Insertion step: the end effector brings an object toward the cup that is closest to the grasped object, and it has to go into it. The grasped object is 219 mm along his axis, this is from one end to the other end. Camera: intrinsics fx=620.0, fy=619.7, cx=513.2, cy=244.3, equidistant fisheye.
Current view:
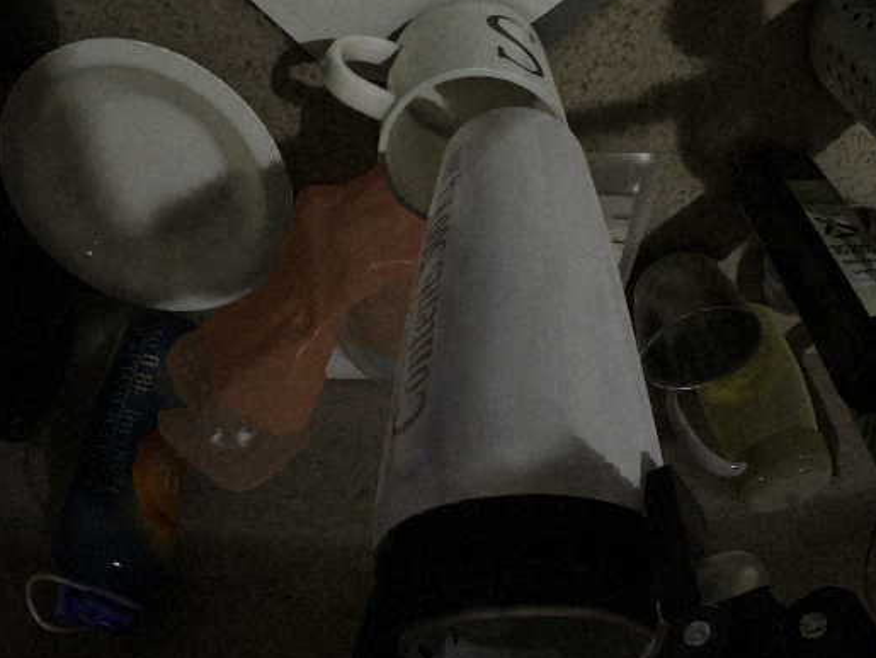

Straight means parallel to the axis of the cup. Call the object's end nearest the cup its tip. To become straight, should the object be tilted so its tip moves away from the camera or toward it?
It should be tilted so its tip moves toward the camera.
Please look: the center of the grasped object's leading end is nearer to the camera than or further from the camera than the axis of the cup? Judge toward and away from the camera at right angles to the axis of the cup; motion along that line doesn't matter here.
further
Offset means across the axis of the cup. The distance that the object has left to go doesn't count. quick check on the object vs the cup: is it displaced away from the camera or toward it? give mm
away from the camera, 7.4 mm
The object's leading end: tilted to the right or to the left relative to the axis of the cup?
right
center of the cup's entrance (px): [475, 157]
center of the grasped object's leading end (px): [514, 174]
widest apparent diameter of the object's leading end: 145 px
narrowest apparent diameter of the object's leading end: 129 px
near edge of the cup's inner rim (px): [463, 76]
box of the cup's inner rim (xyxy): [385, 76, 563, 226]
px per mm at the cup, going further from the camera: 1.7
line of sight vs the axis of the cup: 33°
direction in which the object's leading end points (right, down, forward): [-0.01, -0.55, 0.83]
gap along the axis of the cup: 8.1 mm
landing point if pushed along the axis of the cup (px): [512, 165]
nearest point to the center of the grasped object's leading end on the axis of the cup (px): [476, 166]
